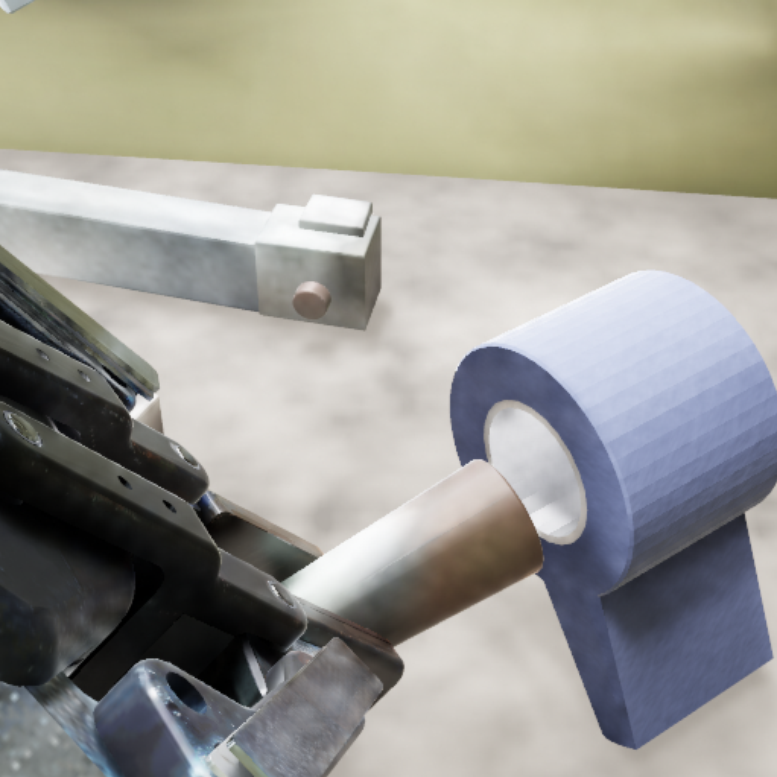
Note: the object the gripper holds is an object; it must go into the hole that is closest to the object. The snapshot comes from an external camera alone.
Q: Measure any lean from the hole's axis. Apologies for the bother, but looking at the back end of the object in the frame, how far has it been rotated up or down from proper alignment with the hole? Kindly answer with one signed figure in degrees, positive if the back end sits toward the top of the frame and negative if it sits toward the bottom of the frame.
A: -1.8°
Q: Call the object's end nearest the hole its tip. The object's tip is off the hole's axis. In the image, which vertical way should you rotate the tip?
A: Down
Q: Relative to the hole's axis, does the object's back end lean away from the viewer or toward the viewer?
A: Away
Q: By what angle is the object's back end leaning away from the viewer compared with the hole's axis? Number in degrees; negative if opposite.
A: 11.5
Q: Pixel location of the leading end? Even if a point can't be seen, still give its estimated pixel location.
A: [508, 514]
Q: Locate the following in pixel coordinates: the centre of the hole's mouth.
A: [533, 472]
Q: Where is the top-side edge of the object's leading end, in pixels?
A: [475, 458]
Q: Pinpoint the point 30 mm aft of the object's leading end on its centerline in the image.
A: [365, 597]
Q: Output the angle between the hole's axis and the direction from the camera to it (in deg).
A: 59.7 deg
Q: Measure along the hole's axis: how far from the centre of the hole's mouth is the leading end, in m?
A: 0.0084 m
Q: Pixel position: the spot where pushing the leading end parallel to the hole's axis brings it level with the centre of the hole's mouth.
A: [543, 494]
